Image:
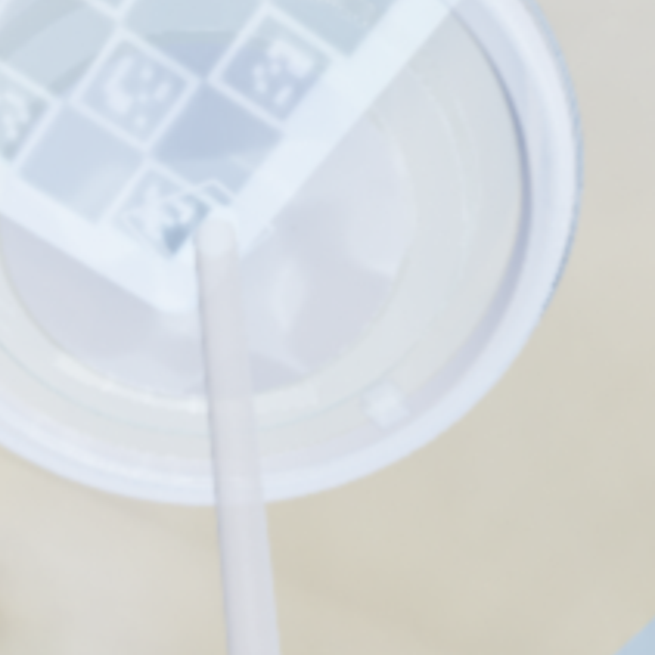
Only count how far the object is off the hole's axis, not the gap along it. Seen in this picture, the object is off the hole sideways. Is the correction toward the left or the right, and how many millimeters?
Toward the left, 3.1 mm
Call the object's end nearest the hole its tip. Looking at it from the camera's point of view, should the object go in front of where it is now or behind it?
behind
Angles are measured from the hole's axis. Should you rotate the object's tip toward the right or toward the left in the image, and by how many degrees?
Toward the right, 7°
